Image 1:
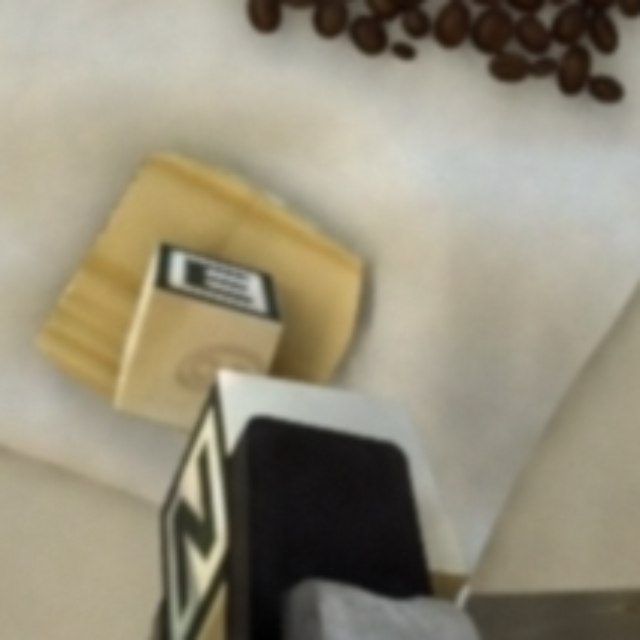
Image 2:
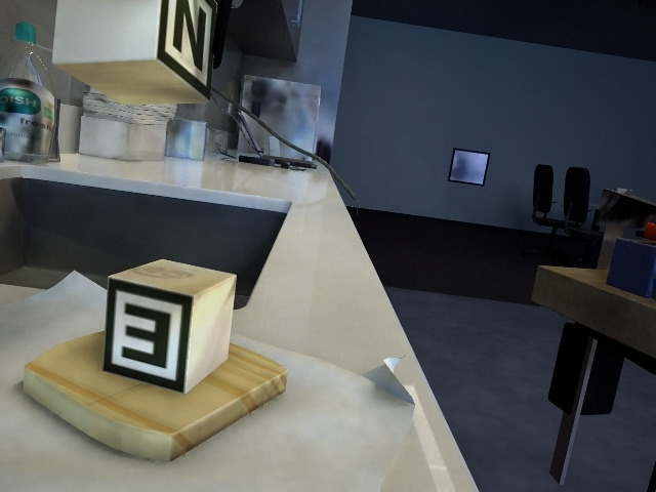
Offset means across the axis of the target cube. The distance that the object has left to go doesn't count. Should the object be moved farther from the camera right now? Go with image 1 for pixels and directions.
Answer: Yes
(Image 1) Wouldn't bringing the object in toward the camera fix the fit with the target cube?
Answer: No
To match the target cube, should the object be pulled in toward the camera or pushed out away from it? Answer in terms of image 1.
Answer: Pushed out
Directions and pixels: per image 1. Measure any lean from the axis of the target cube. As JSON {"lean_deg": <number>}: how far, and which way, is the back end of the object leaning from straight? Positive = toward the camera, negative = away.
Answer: {"lean_deg": -15.6}
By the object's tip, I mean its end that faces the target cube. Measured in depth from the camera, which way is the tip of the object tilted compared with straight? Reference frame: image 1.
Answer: Toward the camera
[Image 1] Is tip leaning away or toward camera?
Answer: toward
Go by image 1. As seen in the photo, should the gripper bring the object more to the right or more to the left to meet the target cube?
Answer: It should bring it more to the left.
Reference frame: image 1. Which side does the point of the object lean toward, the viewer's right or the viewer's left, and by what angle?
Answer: The viewer's left, 2.3°
